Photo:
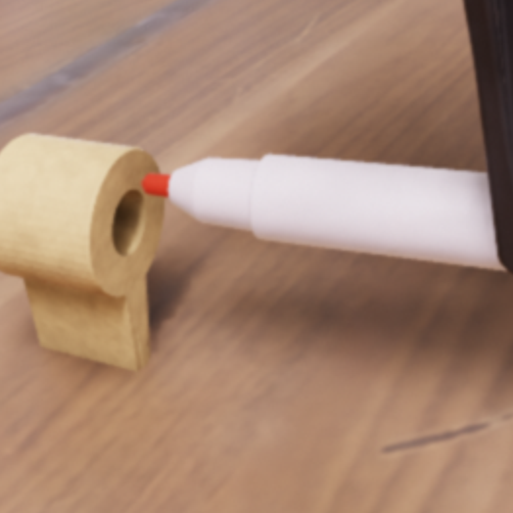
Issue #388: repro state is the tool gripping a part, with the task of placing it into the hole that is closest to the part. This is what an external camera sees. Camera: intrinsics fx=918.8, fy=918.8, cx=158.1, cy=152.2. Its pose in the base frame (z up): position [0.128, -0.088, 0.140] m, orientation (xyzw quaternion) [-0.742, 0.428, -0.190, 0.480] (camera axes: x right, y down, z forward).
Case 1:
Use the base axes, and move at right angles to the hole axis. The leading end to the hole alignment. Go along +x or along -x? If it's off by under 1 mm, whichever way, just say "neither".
-x
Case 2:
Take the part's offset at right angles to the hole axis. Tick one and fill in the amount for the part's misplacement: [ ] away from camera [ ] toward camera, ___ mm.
Toward camera, 4.3 mm
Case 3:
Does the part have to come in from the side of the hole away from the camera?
No
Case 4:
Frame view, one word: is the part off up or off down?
up
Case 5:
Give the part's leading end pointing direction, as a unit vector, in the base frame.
[-0.16, 0.99, -0.02]
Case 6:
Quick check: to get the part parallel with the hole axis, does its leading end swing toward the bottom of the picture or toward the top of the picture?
up
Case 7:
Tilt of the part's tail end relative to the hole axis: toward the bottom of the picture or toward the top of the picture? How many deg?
up, 2°
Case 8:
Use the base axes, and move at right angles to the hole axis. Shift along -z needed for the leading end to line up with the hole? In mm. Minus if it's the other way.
9.5
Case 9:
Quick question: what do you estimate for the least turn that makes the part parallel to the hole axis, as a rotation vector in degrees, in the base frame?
[1, 0, -2]
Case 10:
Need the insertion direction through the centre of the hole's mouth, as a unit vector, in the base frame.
[-0.12, 0.99, 0.00]
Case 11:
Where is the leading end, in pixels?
[140, 182]
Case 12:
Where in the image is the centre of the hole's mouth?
[129, 222]
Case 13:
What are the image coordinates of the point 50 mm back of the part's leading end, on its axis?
[382, 209]
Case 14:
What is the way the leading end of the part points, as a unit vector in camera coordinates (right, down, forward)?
[-0.89, -0.08, 0.44]
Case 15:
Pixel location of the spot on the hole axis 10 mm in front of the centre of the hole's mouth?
[171, 230]
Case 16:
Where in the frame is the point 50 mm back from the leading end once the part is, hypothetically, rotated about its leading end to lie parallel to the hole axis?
[380, 219]
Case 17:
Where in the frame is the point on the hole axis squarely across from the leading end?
[143, 225]
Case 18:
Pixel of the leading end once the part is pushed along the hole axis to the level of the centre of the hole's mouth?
[126, 180]
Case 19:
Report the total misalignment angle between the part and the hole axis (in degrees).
2°
